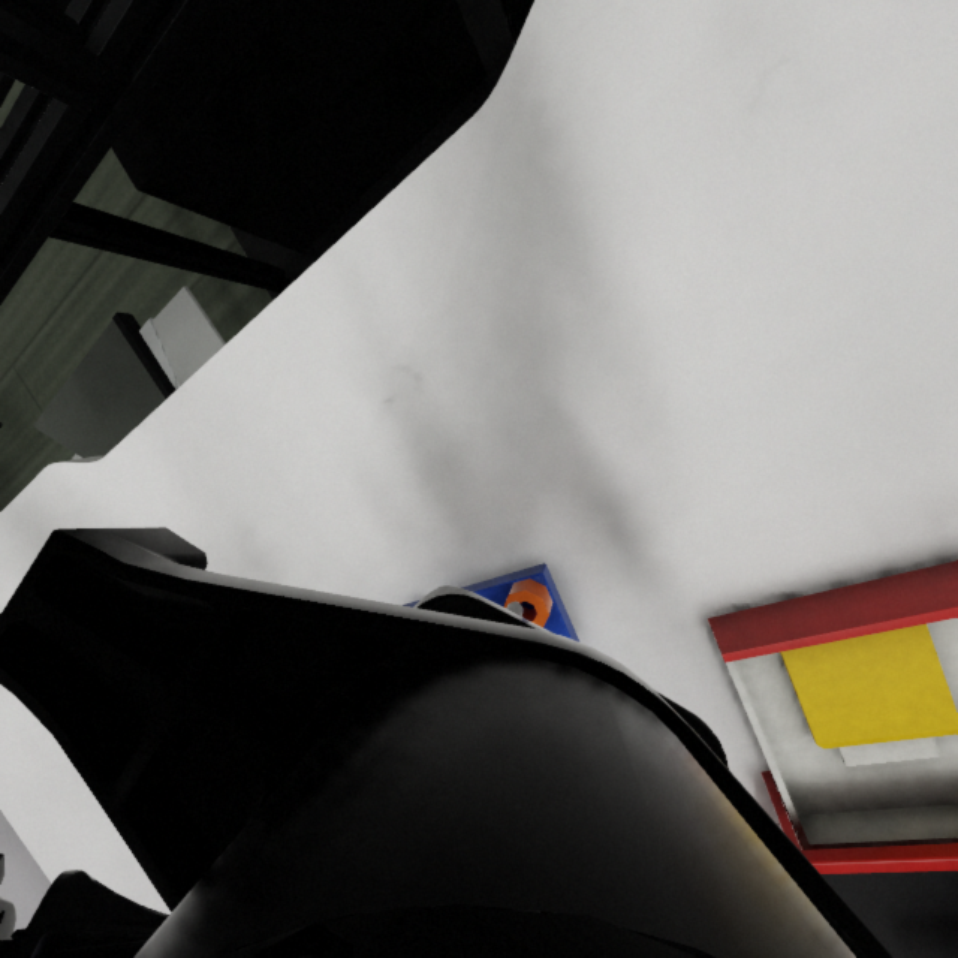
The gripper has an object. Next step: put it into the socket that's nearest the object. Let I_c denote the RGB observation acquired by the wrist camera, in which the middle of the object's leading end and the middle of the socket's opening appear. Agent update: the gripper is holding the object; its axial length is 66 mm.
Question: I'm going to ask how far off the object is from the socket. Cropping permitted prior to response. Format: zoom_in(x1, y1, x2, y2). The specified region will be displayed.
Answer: zoom_in(460, 510, 610, 660)
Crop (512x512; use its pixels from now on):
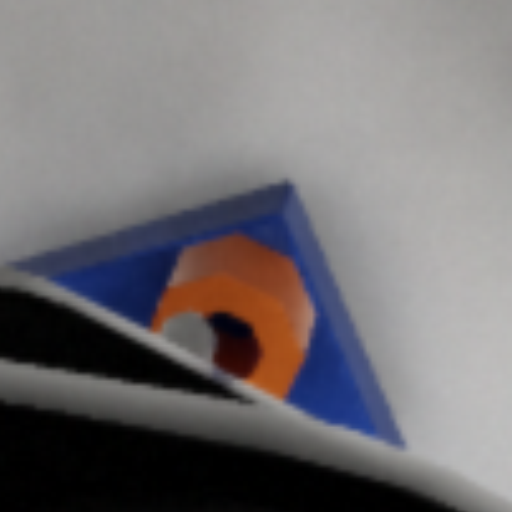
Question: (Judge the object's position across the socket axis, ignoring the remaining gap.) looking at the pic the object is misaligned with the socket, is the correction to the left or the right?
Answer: to the right
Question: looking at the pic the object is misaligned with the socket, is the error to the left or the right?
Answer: to the left
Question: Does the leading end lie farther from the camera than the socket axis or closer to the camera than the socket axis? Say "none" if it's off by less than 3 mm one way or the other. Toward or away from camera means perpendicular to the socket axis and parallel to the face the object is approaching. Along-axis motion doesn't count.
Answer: Closer
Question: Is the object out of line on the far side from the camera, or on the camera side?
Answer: On the camera side, 8.4 mm.
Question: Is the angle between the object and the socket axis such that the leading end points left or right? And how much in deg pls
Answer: Hard to tell from this view: somewhere between 15° left and 14° right. A closer look or another angle would help.
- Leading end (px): (192, 322)
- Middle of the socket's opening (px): (223, 347)
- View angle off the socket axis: 32°
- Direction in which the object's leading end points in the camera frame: [0.24, -0.24, 0.94]
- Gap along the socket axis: 10.8 mm
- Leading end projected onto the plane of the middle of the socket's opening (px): (209, 280)
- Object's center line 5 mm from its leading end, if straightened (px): (183, 343)
